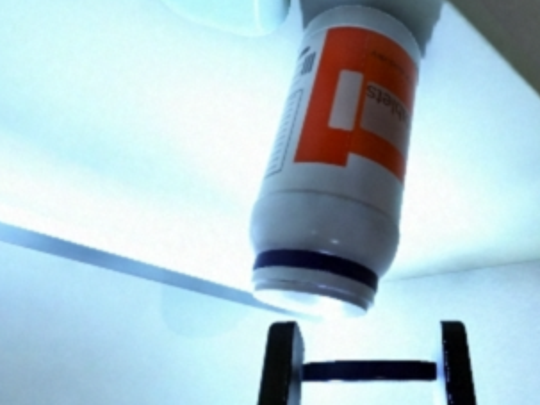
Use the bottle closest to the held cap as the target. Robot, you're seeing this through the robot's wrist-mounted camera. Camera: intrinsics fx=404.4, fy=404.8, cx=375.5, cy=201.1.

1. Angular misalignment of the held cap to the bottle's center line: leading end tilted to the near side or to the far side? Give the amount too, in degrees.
0°
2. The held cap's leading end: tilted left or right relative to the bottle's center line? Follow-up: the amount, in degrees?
8° left
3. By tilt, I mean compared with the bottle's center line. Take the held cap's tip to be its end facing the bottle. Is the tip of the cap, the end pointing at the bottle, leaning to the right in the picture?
No
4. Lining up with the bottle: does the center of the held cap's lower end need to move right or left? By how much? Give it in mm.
20 mm left
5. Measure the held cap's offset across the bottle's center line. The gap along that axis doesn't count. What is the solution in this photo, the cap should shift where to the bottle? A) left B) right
A
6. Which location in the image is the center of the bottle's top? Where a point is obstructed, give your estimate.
(310, 305)
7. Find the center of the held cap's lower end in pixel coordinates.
(370, 363)
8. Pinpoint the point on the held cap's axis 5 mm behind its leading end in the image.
(370, 382)
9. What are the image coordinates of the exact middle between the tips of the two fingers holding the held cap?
(368, 327)
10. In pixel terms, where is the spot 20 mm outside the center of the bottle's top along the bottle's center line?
(295, 377)
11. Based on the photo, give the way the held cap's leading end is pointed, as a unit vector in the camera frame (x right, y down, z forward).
[0.00, -0.91, 0.42]
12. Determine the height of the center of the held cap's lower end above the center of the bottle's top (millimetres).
14
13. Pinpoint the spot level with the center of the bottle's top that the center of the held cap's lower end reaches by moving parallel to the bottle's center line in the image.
(376, 315)
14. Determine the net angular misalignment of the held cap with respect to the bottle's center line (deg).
8
